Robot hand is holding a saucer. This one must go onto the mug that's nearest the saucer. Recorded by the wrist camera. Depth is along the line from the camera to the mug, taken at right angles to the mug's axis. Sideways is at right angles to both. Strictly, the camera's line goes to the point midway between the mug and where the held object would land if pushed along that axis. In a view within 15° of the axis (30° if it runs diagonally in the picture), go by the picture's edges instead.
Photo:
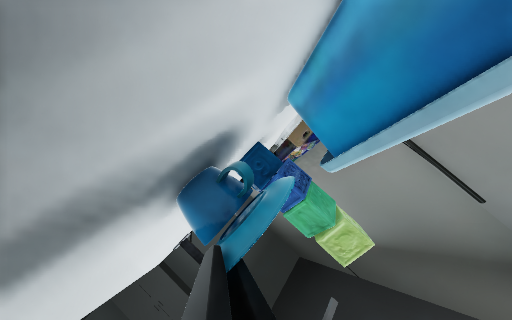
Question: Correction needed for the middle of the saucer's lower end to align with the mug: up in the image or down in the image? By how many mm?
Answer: down, 7.9 mm
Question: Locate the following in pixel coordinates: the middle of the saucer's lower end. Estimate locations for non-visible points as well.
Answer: (242, 213)
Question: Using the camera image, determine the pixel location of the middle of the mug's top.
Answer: (230, 216)
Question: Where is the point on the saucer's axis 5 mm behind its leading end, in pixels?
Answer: (247, 218)
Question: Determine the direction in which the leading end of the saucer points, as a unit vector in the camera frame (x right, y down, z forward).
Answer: [-0.73, -0.68, 0.08]
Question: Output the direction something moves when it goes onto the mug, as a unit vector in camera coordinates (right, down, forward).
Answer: [-0.74, -0.67, 0.07]
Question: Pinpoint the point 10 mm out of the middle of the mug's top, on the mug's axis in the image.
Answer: (239, 224)
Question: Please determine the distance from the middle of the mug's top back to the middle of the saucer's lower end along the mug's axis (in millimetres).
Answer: 5.2 mm
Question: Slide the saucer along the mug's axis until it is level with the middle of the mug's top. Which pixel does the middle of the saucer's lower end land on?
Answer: (237, 209)
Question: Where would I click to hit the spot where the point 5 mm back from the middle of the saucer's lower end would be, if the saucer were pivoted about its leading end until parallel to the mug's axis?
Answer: (247, 217)
